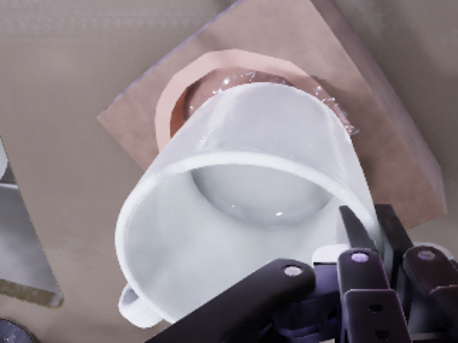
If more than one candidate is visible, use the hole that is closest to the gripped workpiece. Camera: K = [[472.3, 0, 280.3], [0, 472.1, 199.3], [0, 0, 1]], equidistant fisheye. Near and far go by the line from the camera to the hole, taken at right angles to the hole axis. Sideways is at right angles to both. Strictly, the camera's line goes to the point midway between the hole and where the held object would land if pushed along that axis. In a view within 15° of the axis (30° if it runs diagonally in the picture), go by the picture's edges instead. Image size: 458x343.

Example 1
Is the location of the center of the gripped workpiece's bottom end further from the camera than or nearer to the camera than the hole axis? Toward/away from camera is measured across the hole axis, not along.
Nearer
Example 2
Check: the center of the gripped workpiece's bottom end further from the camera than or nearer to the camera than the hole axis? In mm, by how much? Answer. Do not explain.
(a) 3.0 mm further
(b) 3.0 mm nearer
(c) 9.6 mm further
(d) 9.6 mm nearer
d
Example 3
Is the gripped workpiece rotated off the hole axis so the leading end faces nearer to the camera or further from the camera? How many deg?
3° further
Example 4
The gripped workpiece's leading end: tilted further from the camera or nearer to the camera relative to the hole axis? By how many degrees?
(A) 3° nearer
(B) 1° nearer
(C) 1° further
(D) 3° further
D
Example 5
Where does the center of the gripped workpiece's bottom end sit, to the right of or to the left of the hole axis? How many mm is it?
9.7 mm right
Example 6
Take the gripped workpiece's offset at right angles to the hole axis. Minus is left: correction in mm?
-9.7 mm
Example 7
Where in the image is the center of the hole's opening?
(248, 147)
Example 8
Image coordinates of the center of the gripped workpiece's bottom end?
(268, 155)
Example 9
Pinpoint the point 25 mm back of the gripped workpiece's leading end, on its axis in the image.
(262, 189)
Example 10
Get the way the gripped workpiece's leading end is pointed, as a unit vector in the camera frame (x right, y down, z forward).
[0.07, -0.61, 0.79]
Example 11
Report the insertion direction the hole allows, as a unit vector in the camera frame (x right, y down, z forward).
[0.18, -0.60, 0.78]
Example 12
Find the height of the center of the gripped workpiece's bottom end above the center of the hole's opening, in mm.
13.8
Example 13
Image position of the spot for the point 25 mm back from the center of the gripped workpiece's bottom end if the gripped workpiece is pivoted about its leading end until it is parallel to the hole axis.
(255, 189)
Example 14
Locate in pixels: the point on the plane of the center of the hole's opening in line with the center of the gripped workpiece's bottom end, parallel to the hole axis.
(274, 140)
